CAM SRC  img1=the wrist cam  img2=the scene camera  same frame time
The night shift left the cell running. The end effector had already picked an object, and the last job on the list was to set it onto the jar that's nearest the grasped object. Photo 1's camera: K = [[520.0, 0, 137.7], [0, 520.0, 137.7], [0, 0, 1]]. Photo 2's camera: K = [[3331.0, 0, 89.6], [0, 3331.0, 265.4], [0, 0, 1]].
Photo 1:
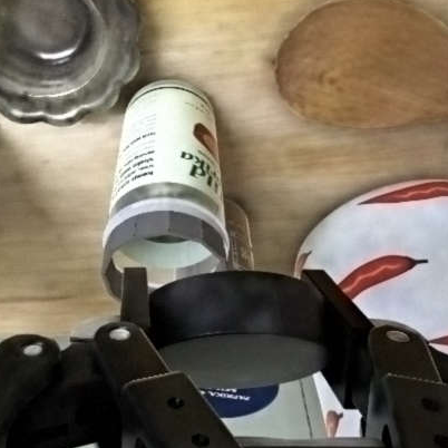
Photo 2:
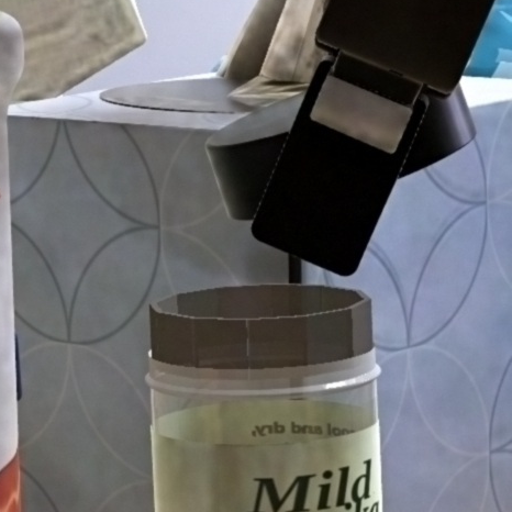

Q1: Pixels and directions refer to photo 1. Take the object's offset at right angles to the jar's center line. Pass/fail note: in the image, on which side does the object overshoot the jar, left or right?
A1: Right

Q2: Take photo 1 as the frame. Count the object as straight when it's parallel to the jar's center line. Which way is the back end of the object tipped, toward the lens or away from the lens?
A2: Away from the lens

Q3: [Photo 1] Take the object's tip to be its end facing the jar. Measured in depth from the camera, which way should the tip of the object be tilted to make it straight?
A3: Away from the camera

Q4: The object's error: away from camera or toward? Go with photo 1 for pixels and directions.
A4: Toward the camera.

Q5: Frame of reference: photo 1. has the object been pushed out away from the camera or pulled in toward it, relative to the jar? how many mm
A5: pulled in toward the camera, 19.2 mm

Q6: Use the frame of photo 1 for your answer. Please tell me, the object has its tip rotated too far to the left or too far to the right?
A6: Too far to the left.
